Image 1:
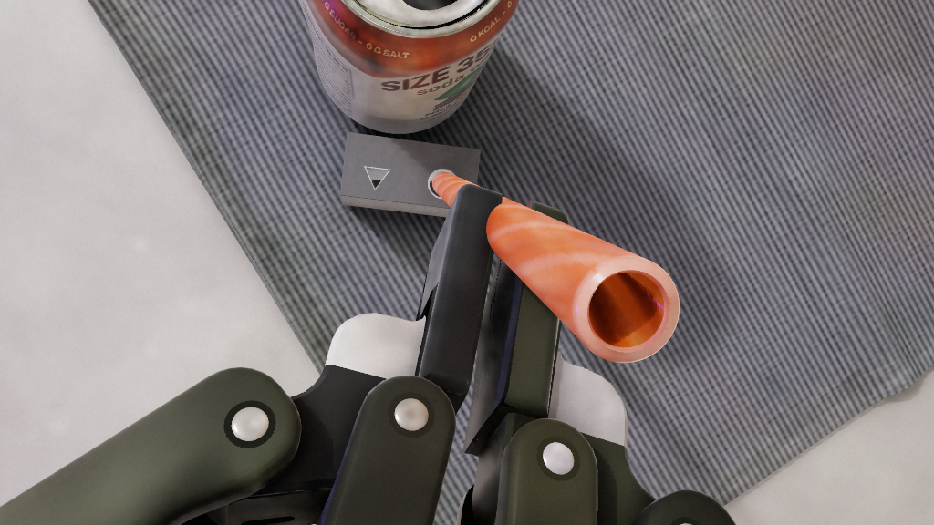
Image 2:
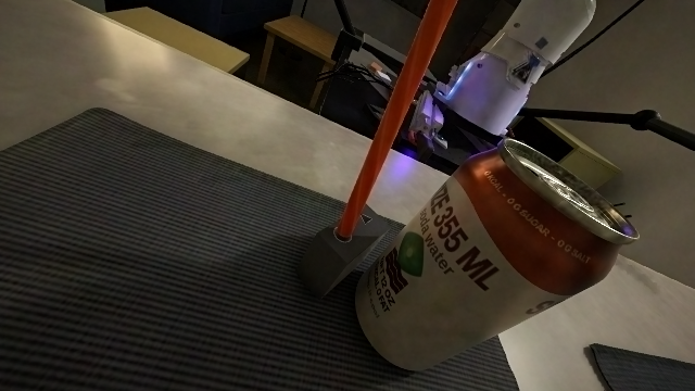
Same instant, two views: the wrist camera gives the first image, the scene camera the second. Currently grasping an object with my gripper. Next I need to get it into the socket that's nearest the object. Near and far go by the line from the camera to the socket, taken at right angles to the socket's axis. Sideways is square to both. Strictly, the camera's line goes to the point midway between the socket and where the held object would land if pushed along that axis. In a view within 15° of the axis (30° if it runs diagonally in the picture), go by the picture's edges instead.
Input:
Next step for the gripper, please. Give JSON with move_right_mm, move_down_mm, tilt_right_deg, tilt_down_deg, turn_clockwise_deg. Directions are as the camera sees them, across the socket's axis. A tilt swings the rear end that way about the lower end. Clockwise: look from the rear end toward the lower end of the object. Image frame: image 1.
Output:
{"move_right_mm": -0.1, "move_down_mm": -0.1, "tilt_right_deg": 2, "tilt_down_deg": -9, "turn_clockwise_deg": 0}
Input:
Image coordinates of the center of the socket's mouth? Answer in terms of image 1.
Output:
(442, 183)
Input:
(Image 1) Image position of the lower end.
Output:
(443, 183)
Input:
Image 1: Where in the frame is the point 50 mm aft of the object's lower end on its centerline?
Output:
(454, 190)
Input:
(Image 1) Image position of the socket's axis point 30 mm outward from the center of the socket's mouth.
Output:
(452, 173)
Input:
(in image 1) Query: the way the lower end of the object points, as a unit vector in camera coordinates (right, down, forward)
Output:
[-0.09, -0.14, 0.99]
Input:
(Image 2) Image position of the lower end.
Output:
(344, 232)
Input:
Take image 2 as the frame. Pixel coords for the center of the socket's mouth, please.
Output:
(342, 234)
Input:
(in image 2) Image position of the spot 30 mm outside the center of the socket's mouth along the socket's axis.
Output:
(367, 197)
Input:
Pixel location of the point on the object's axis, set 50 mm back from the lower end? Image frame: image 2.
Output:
(378, 152)
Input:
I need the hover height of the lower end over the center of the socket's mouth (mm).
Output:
2.0 mm
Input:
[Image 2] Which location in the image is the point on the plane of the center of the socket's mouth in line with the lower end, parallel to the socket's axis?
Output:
(342, 234)
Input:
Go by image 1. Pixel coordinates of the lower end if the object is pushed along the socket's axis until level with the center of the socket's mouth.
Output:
(443, 184)
